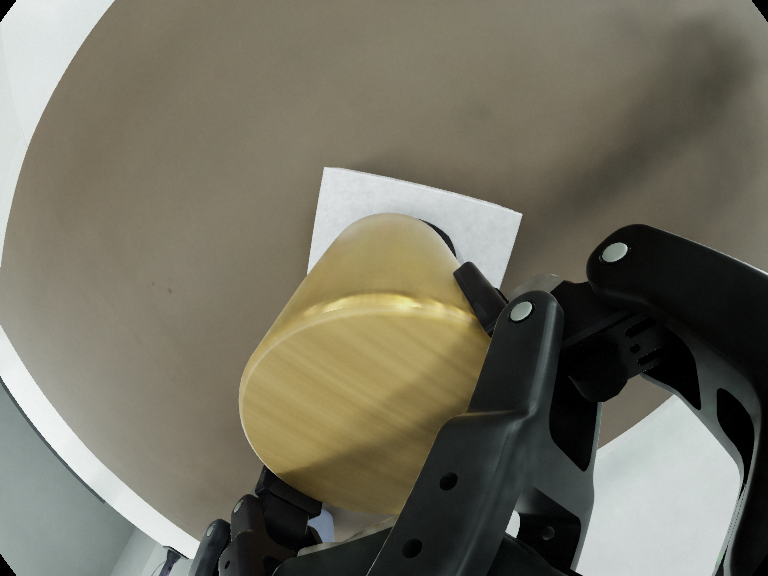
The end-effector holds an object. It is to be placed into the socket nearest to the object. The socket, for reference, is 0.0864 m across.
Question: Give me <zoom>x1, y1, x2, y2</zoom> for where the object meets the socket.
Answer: <zoom>180, 120, 630, 570</zoom>
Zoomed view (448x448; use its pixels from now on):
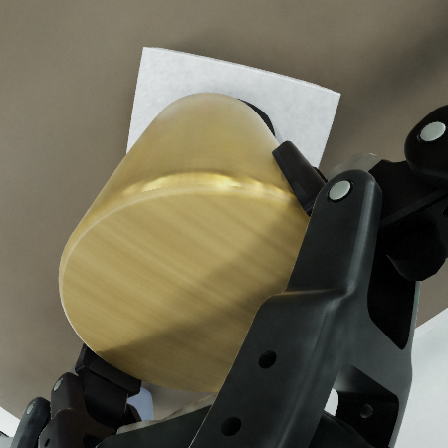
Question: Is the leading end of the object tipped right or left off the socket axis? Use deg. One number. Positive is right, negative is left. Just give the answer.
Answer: -1
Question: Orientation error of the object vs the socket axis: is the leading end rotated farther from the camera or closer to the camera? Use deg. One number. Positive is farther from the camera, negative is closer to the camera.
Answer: 0
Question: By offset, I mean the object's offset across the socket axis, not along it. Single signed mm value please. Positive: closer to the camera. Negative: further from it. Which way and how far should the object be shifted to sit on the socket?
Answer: -5.3
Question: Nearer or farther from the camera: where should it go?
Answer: farther
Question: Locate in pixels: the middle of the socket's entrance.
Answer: (218, 163)
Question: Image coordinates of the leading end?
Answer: (208, 155)
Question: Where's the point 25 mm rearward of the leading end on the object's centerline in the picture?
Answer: (208, 170)
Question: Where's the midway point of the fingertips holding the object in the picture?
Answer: (203, 233)
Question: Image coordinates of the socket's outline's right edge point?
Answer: (285, 164)
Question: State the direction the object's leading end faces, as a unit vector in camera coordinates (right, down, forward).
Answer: [0.02, -0.36, 0.93]
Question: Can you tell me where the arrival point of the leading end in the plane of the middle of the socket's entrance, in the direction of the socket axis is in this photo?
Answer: (208, 154)
